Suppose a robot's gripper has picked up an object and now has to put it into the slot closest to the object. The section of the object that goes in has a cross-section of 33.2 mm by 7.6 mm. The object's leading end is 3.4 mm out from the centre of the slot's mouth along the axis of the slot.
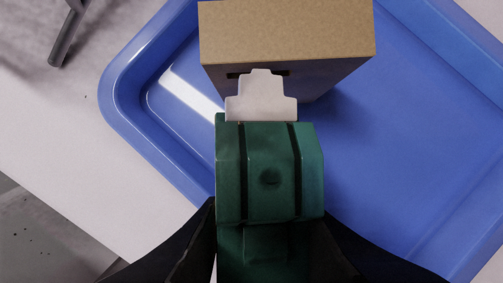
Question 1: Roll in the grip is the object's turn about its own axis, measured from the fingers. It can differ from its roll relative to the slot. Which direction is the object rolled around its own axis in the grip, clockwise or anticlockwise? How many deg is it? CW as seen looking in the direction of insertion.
Clockwise, 8°
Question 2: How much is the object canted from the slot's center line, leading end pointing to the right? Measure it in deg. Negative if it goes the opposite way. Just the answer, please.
2
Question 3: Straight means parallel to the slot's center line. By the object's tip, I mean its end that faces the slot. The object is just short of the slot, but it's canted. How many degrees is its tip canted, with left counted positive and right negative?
-2°
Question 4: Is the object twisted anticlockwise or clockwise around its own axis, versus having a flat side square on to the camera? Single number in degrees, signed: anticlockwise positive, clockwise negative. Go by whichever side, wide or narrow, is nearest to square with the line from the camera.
-11
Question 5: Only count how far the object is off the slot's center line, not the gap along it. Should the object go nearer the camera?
No
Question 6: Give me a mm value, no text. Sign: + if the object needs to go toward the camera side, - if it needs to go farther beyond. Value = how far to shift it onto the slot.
-14.2
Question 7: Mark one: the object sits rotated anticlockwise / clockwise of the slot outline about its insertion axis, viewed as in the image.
clockwise
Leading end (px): (259, 71)
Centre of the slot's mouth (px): (258, 74)
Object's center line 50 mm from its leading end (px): (262, 178)
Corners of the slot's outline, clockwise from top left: (225, 73), (293, 69), (289, 75), (227, 79)
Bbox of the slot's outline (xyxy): [225, 69, 293, 79]
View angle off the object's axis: 69°
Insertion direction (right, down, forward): [-0.05, -1.00, 0.03]
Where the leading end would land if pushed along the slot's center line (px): (259, 64)
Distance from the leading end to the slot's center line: 14.2 mm
